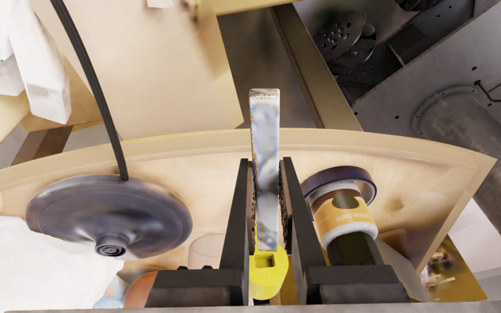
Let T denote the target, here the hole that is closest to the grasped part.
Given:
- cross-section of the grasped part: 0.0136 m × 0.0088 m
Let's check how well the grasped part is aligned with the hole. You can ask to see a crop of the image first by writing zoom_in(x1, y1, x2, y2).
zoom_in(240, 190, 340, 290)
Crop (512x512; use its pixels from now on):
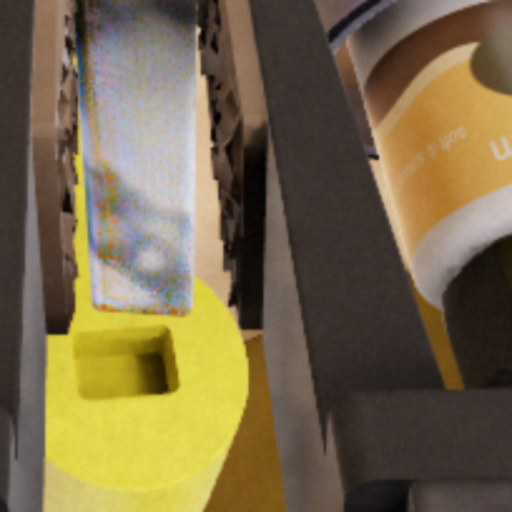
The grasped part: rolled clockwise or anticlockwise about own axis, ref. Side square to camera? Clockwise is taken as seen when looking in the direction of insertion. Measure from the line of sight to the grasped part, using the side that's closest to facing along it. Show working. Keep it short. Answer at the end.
Across its leading end, its midline runs from (93, 286) to (193, 292)
Square to the camera, that would run from (93, 290) to (193, 289)
So it's rolled about 4° clockwise
=> clockwise
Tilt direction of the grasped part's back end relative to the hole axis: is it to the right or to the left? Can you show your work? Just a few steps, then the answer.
Leading end at (143, 289)
50 mm back along its center line: (137, 40)
If it were straight, that would be at (190, 90)
The difference has a component of 64.2 px to the left
At about 8.9 px/mm, that's 64.2 / 8.9 = 7.2 mm
Its back end leans asin(7.2 / 50) = 8° that way, so its leading end points to the right
=> left
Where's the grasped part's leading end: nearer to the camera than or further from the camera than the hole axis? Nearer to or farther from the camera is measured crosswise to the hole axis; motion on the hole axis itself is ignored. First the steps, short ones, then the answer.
Leading end at (143, 289), hole at (125, 362)
Gap along the axis ≈ 27.8 mm
Pushed straight in, it lands at (123, 372)
Its miss has a component of 10.0 px nearer to the camera
Scale that way ≈ 6.43 px/mm
Offset = 10.0 / 6.43 = 1.6 mm
=> nearer
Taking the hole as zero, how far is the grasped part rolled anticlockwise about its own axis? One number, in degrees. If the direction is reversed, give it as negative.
-12
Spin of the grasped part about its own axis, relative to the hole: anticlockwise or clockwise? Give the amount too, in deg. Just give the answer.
12 degrees clockwise
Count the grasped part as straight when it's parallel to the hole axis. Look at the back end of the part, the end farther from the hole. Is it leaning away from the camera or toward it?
Away
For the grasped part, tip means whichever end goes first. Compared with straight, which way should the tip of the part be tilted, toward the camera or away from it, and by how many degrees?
Away from the camera, 6°
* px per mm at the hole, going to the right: 6.7
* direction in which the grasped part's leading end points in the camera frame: [0.05, 0.77, 0.63]
